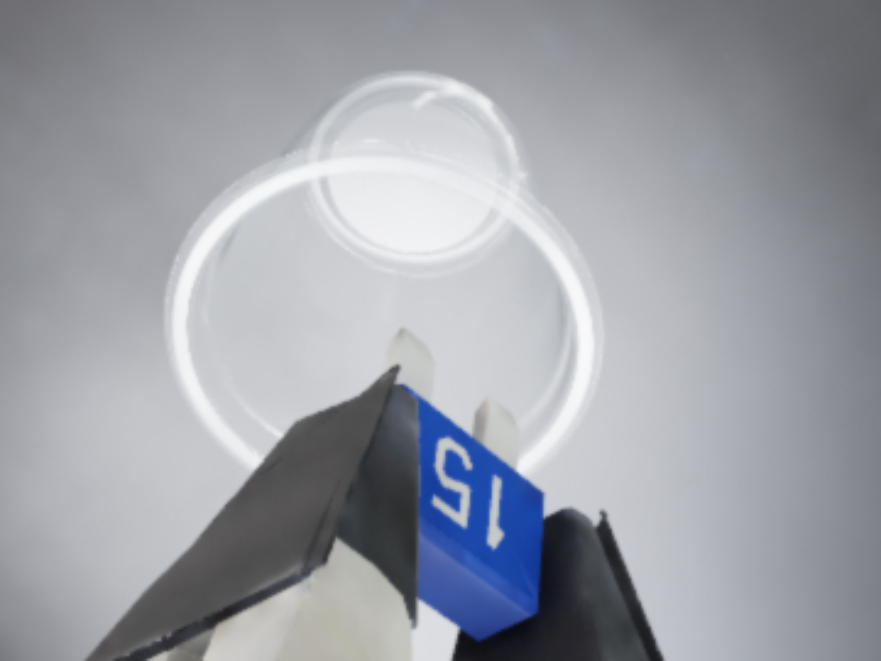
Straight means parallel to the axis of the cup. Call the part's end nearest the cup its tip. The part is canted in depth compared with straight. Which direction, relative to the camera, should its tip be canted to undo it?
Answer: Away from the camera

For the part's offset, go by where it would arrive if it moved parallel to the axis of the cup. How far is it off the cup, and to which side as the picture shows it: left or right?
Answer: 7.7 mm to the right

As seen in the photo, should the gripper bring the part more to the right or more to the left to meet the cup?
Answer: It should bring it more to the left.
